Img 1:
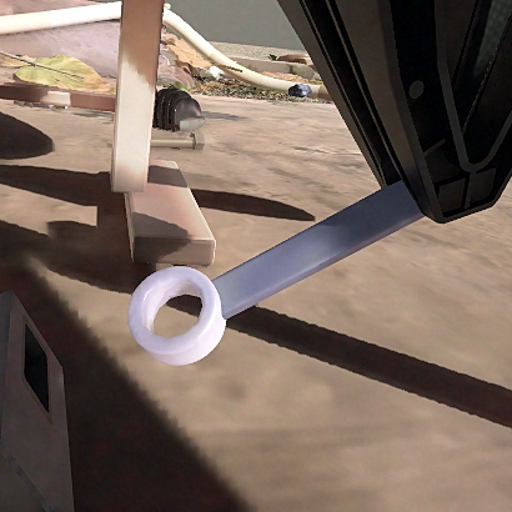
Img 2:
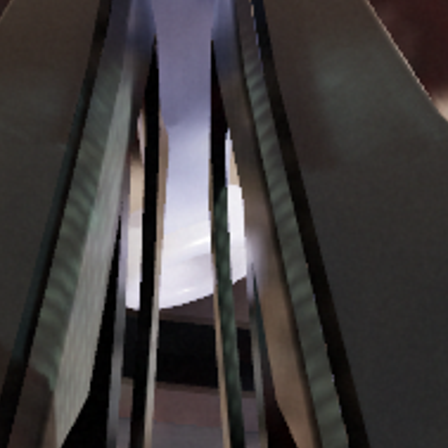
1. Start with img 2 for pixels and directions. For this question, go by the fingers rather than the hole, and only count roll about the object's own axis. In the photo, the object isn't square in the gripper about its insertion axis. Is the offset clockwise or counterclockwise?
Counterclockwise
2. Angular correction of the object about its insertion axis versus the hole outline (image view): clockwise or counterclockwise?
clockwise
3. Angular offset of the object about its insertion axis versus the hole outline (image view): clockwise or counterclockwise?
counterclockwise
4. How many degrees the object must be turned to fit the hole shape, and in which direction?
29° clockwise
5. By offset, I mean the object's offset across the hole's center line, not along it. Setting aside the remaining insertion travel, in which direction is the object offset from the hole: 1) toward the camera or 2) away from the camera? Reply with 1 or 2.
2
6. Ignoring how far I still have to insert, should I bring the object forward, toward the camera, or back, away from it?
I should bring it forward.
